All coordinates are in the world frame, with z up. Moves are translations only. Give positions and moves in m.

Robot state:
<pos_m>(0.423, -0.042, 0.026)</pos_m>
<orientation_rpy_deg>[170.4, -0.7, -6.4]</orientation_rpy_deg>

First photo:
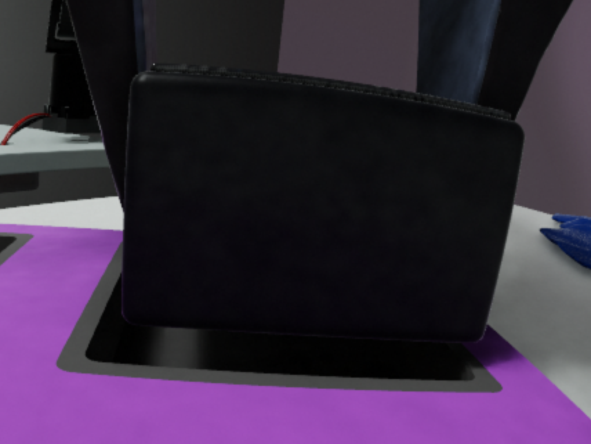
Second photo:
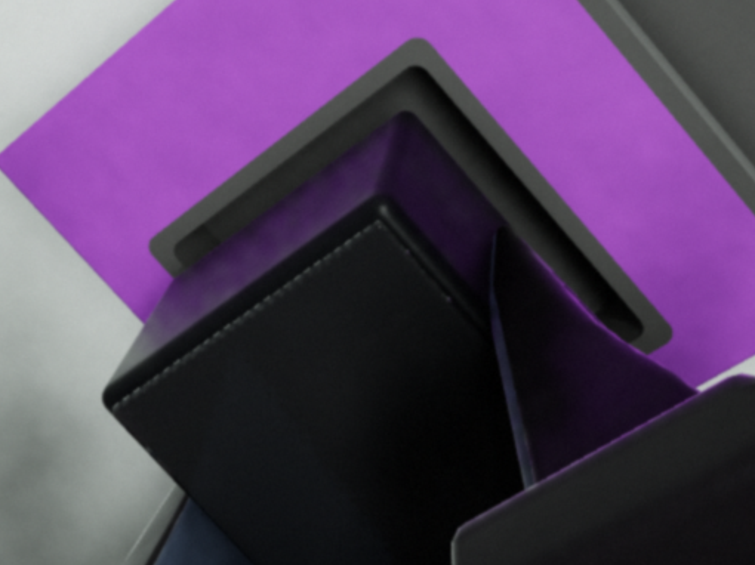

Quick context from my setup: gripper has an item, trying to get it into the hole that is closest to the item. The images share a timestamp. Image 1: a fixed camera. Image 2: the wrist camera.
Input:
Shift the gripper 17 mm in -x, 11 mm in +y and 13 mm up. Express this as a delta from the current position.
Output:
(-0.017, 0.011, 0.013)
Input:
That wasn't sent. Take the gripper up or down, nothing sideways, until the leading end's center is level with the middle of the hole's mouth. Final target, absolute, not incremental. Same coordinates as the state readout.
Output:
(0.423, -0.042, 0.023)
